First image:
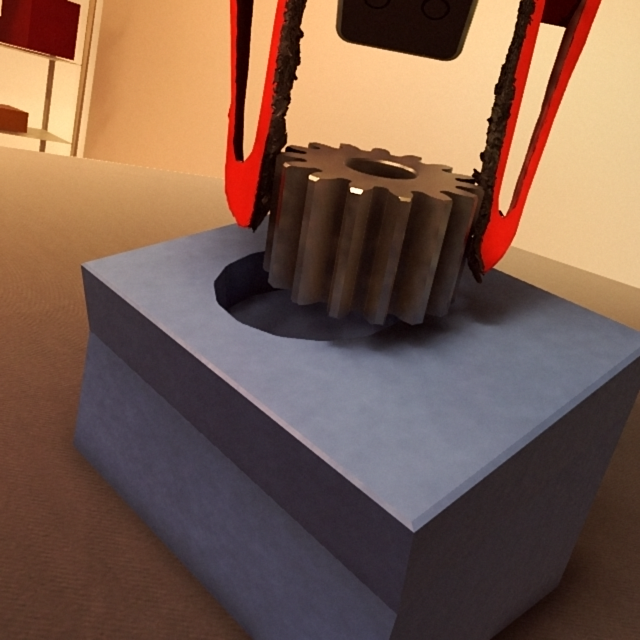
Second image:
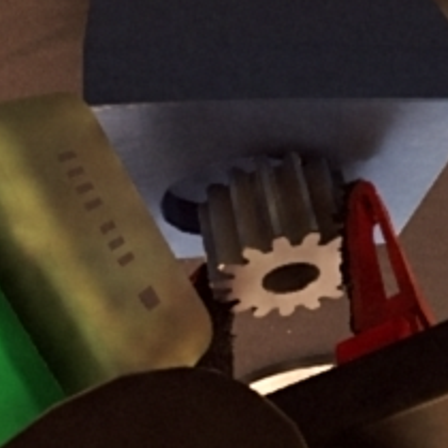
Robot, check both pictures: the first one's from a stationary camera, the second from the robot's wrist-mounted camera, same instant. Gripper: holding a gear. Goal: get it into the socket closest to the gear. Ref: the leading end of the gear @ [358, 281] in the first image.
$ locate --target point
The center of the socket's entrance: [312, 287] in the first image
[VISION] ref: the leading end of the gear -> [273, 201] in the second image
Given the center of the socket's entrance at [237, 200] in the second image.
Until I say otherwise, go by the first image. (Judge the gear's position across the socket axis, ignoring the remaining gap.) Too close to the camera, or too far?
Too close.
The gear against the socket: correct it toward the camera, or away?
away
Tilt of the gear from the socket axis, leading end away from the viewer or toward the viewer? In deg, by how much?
Toward, 5°
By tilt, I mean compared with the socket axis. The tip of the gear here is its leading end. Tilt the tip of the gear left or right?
Right
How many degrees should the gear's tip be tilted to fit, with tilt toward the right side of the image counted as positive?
5°
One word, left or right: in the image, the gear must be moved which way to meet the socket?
left
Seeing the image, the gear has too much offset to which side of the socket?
The right
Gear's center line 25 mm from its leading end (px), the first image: [380, 169]
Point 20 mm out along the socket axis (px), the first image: [318, 204]
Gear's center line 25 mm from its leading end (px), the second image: [290, 277]
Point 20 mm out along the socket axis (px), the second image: [247, 263]
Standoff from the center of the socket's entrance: 3.9 mm
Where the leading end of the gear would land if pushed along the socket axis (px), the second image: [271, 189]
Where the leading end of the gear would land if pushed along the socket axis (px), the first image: [357, 296]
